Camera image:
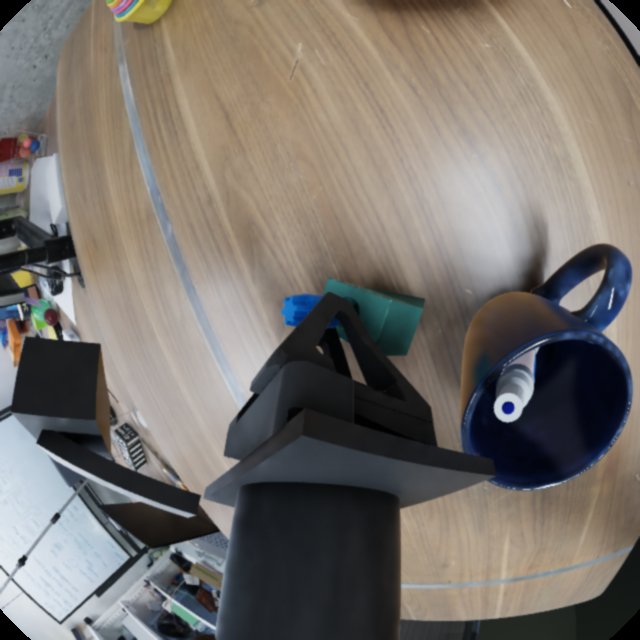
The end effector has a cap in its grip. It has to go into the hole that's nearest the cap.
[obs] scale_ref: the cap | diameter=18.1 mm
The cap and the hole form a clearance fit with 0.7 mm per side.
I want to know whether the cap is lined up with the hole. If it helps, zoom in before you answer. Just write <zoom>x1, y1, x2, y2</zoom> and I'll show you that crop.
<zoom>260, 260, 380, 380</zoom>
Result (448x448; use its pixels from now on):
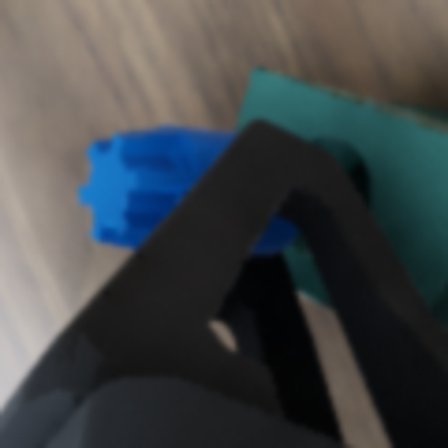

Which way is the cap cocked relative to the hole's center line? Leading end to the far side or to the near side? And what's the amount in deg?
near side, 5°

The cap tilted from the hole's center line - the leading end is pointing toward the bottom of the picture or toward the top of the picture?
up

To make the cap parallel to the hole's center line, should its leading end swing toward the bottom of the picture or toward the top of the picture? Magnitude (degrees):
down, 5°

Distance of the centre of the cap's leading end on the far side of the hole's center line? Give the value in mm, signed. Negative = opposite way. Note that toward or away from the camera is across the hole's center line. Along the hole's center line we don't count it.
-0.4

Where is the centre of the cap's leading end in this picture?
(270, 194)

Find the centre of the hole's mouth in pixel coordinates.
(322, 197)

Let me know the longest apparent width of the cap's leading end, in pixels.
119 px

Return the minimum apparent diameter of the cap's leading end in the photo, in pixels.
77 px

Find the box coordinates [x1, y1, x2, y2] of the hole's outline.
[277, 136, 371, 258]

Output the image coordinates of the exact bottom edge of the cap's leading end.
(264, 254)

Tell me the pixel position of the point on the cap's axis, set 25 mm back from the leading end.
(129, 188)

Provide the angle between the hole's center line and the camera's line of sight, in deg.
42°

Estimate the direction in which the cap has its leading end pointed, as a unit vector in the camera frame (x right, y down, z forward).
[0.79, 0.02, 0.61]

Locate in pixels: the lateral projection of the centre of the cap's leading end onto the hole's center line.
(268, 188)

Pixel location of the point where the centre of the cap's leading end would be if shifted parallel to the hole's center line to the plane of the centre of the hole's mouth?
(323, 203)
